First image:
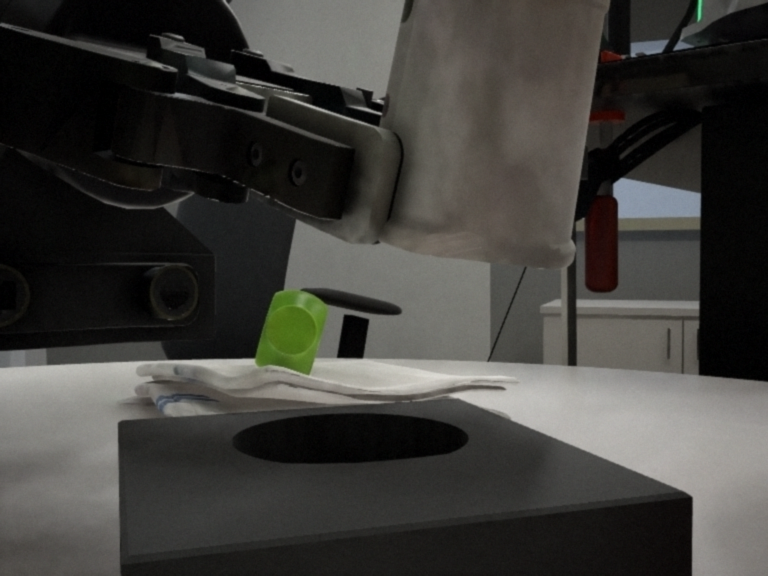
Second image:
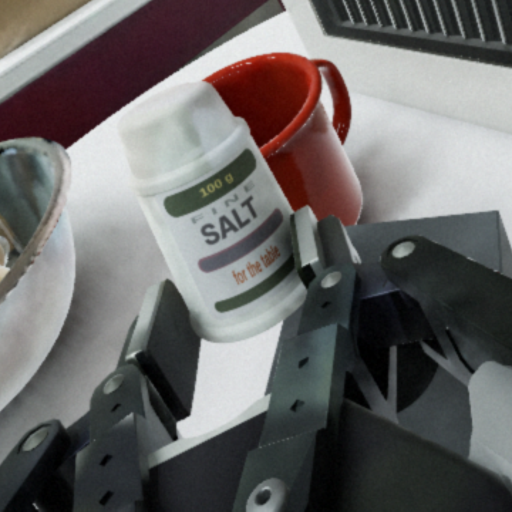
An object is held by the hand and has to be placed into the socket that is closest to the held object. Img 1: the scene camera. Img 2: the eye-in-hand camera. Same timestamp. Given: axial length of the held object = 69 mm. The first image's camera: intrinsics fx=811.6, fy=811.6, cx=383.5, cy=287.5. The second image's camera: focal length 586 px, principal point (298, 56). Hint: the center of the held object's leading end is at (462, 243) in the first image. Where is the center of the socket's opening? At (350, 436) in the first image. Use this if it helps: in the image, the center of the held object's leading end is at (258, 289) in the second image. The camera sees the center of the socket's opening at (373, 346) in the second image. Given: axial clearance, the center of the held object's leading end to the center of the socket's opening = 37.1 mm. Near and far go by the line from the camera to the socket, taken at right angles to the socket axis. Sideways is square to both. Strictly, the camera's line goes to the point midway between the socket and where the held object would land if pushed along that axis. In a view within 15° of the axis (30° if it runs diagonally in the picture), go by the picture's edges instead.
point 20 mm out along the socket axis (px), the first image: (350, 332)
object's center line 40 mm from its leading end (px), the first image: (502, 42)
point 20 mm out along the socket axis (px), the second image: (352, 310)
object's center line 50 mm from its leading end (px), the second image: (187, 152)
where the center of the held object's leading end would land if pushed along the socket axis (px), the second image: (304, 355)
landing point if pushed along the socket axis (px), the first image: (462, 424)
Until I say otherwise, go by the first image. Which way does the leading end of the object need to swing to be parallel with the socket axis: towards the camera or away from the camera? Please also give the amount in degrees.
towards, 12°
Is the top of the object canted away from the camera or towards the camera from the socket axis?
towards
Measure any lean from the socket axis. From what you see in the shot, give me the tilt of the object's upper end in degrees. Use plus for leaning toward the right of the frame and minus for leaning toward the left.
10°
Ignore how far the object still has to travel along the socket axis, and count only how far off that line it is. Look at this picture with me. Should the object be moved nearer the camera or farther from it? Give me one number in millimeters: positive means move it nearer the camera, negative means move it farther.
+11.1 mm
